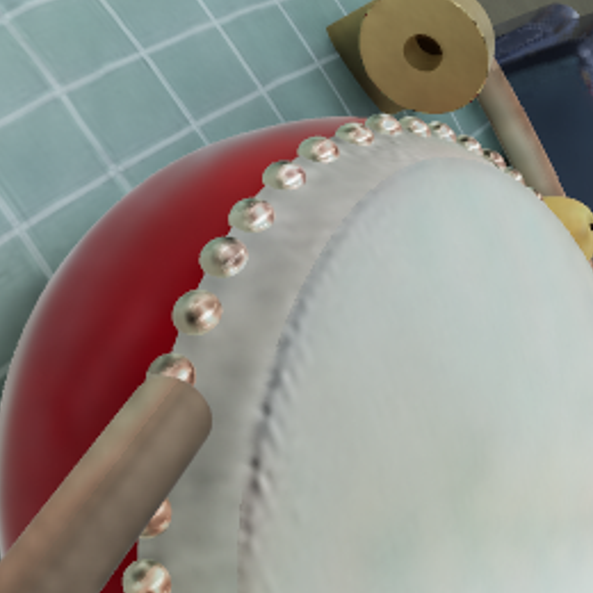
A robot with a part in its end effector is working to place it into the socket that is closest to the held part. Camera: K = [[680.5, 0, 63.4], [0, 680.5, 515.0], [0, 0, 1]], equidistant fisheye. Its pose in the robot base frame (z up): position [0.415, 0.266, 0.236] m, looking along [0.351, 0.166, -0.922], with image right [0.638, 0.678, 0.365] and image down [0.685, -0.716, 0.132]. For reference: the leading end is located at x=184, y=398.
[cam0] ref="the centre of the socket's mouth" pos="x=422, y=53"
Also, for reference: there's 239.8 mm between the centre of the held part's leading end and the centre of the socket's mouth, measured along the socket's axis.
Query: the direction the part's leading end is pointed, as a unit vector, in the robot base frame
[-0.01, 0.98, -0.22]
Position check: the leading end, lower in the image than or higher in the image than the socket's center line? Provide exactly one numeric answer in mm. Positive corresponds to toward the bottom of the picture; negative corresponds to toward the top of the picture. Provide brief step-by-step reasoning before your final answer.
Leading end at x=184, y=398, socket at x=422, y=53
Gap along the axis ≈ 239.8 mm
Pushed straight in, it lands at x=421, y=62
Its miss has a component of 9.1 px toward the bottom of the picture
Scale that way ≈ 2.0 px/mm
Offset = 9.1 / 2.0 = 4.6 mm
Answer: 4.6
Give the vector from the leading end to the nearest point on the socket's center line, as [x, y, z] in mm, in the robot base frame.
[-3.6, 0.8, 2.8]
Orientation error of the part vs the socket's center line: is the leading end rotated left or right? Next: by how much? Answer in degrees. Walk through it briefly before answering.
Leading end at x=184, y=398
30 mm back along its center line: x=92, y=520
If it were straight, that would be at x=96, y=518
The difference has a component of 4.4 px left
At about 6.04 px/mm, that's 4.4 / 6.04 = 0.7 mm
Its tail end leans asin(0.7 / 30) = 1° that way, so its leading end points right
Answer: Right, 1°
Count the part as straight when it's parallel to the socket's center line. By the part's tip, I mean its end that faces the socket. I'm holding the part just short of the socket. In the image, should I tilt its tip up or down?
Down
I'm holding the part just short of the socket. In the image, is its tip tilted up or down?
Up
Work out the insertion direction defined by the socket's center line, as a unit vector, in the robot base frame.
[0.00, 0.96, -0.27]
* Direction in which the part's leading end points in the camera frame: [0.57, -0.74, 0.36]
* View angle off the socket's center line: 17°
